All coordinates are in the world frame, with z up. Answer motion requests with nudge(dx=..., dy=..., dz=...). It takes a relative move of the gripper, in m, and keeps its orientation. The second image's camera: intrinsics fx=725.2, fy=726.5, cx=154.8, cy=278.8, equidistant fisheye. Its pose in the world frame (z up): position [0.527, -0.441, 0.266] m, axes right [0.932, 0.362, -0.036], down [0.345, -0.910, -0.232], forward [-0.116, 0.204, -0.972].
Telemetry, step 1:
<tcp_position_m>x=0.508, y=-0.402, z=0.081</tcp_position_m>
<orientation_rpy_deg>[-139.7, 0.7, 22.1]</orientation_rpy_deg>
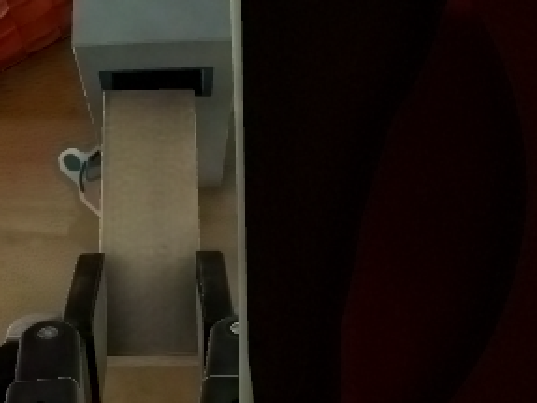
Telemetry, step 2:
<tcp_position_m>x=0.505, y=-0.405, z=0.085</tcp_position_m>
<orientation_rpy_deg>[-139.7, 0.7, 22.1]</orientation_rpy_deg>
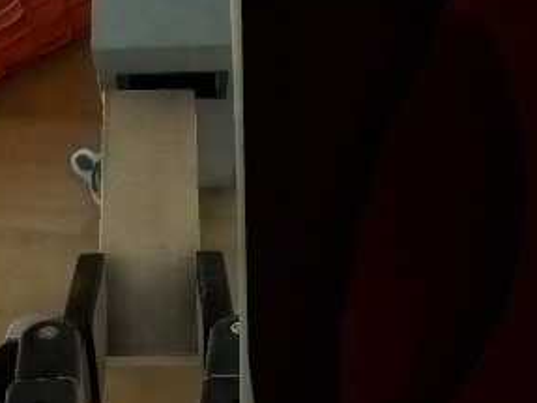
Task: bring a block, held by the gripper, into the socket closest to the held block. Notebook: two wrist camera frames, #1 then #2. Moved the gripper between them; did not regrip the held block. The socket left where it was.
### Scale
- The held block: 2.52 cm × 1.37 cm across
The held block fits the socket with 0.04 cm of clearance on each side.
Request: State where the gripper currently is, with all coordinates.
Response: x=0.505, y=-0.405, z=0.085

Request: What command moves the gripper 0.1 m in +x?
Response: nudge(dx=0.100, dy=0.000, dz=0.000)

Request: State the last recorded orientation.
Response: [-139.7, 0.7, 22.1]
